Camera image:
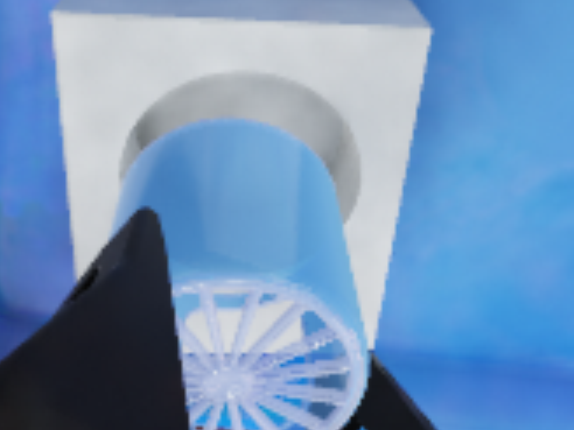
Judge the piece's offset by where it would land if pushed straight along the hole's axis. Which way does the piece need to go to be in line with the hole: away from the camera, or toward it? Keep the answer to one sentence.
It needs to go toward the camera.
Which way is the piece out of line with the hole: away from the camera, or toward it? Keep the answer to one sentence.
It is out of line away from the camera.
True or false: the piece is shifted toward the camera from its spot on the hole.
False
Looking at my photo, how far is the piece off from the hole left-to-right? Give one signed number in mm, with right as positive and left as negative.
-3.4 mm
